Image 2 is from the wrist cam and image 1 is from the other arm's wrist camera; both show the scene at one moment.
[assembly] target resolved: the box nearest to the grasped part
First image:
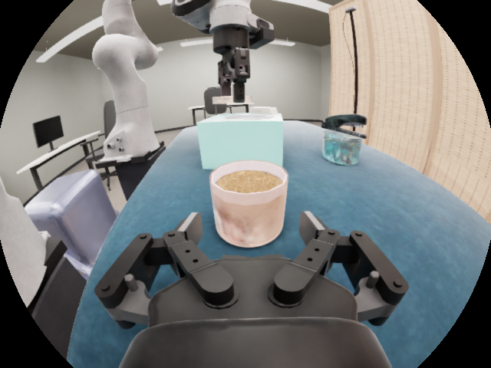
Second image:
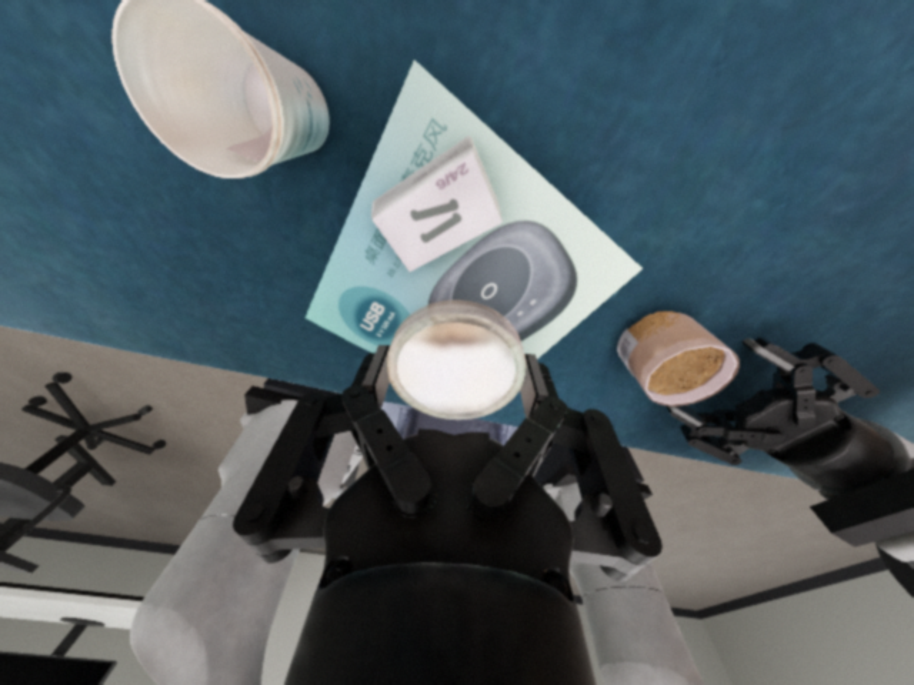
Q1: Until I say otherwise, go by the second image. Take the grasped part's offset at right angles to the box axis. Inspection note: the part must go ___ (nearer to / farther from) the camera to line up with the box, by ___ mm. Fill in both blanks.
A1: Nearer to, 29.2 mm
